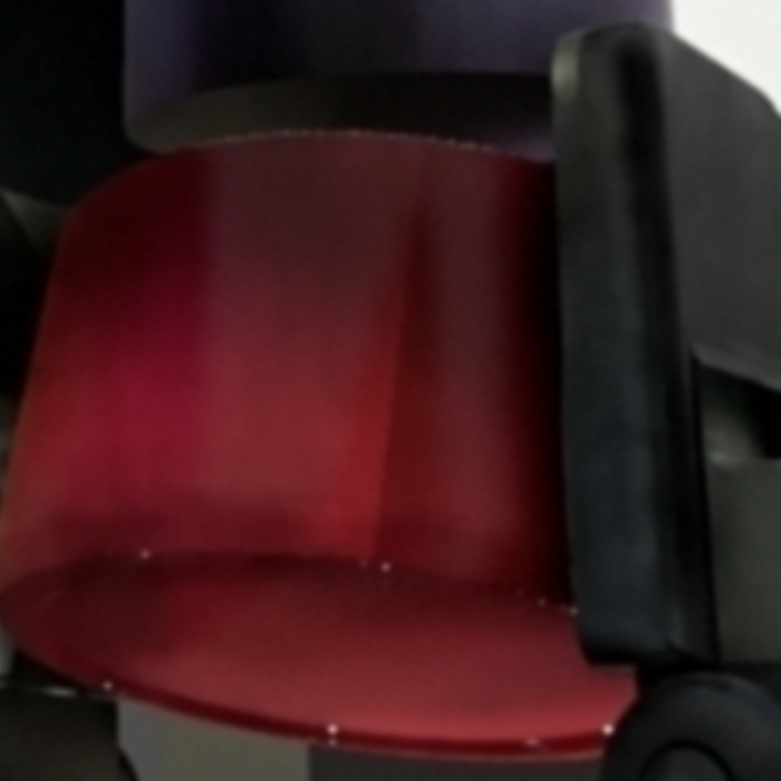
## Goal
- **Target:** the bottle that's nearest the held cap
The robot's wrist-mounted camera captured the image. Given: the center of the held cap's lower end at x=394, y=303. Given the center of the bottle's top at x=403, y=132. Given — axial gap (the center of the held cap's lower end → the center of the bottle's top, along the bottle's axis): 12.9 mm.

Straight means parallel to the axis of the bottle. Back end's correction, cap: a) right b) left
a

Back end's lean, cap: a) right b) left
b

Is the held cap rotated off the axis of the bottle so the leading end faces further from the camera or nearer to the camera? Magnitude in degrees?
Further, 19°

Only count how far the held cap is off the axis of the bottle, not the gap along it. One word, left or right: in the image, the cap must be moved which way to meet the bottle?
right

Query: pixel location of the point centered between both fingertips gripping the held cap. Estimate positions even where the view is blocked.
x=316, y=120

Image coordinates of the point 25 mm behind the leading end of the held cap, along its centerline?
x=352, y=640

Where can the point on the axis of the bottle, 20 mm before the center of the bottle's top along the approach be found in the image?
x=413, y=399

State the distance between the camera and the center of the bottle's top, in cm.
14.1 cm

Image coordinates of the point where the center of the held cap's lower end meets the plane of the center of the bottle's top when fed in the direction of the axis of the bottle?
x=388, y=132
